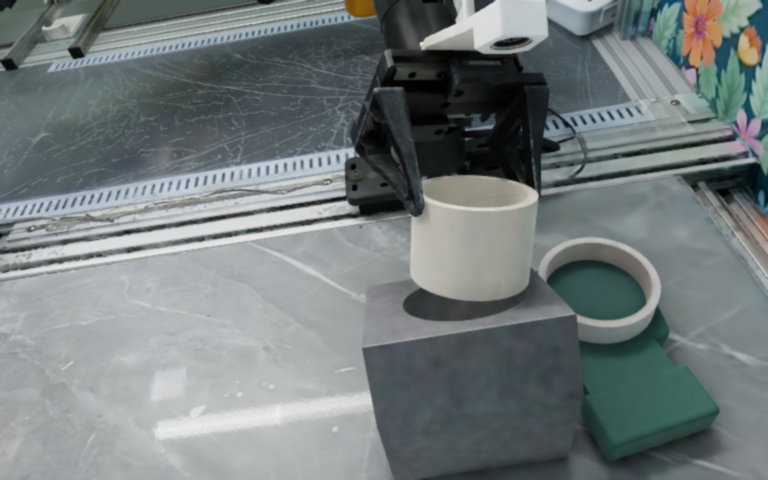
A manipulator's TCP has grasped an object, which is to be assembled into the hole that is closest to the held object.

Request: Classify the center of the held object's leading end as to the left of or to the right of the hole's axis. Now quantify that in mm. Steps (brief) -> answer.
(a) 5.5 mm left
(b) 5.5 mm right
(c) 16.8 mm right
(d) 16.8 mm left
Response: Leading end at (468, 273), hole at (463, 296)
Gap along the axis ≈ 12.1 mm
Pushed straight in, it lands at (471, 290)
Its miss has a component of 8.2 px to the right
Scale that way ≈ 1.48 px/mm
Offset = 8.2 / 1.48 = 5.5 mm
=> b
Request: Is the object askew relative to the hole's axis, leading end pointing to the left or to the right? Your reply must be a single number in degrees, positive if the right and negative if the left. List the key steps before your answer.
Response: Leading end at (468, 273)
50 mm back along its center line: (473, 203)
If it were straight, that would be at (459, 202)
The difference has a component of 14.1 px to the right
At about 1.54 px/mm, that's 14.1 / 1.54 = 9.2 mm
Its rear end leans asin(9.2 / 50) = 11° that way, so its leading end points to the left
=> -11
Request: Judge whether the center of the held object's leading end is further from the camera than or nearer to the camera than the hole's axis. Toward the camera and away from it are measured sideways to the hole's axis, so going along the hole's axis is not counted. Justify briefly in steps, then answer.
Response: Leading end at (468, 273), hole at (463, 296)
Gap along the axis ≈ 12.1 mm
Pushed straight in, it lands at (471, 290)
Its miss has a component of 5.3 px further from the camera
Scale that way ≈ 0.5 px/mm
Offset = 5.3 / 0.5 = 10.6 mm
=> further
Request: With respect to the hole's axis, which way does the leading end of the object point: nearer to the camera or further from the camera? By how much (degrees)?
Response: further, 7 deg
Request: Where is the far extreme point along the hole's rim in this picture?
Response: (461, 277)
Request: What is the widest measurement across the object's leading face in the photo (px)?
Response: 119 px
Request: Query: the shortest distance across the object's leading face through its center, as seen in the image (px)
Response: 49 px
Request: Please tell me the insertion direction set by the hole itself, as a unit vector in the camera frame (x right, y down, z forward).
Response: [0.16, 0.96, 0.23]
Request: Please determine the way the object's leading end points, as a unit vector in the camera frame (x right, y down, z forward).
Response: [-0.01, 0.93, 0.37]
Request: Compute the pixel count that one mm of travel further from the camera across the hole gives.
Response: 0.5
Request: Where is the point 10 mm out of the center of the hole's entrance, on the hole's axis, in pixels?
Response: (461, 282)
